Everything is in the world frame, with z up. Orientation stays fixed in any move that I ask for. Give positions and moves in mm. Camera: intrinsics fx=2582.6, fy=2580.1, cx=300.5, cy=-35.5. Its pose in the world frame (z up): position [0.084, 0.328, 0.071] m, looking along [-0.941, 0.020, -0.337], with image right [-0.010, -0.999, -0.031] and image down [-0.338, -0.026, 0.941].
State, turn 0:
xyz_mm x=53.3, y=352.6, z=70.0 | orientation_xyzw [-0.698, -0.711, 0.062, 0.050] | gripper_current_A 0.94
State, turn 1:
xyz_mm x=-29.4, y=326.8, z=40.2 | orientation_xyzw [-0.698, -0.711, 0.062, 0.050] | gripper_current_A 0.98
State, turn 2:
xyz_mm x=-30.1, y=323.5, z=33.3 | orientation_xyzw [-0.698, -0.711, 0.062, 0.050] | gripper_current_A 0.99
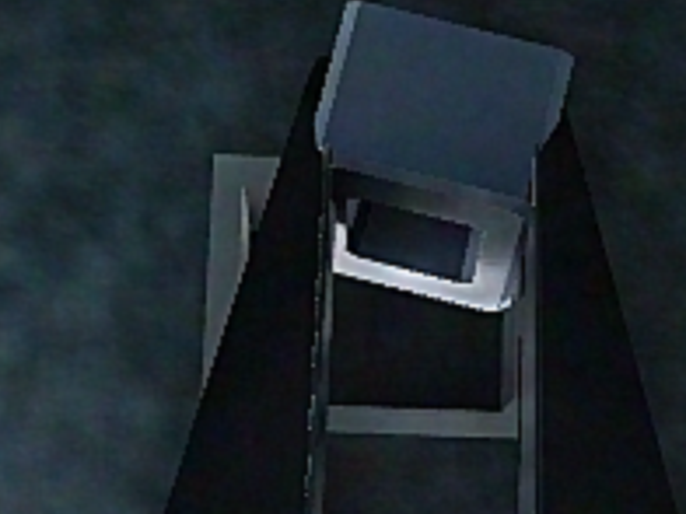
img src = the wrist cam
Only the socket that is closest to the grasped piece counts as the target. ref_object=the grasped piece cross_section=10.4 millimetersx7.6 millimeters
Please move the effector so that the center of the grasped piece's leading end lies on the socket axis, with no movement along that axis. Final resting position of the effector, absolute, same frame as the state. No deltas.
x=-30.1, y=325.6, z=35.1

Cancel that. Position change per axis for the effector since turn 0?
x=-83.4, y=-29.1, z=-36.7
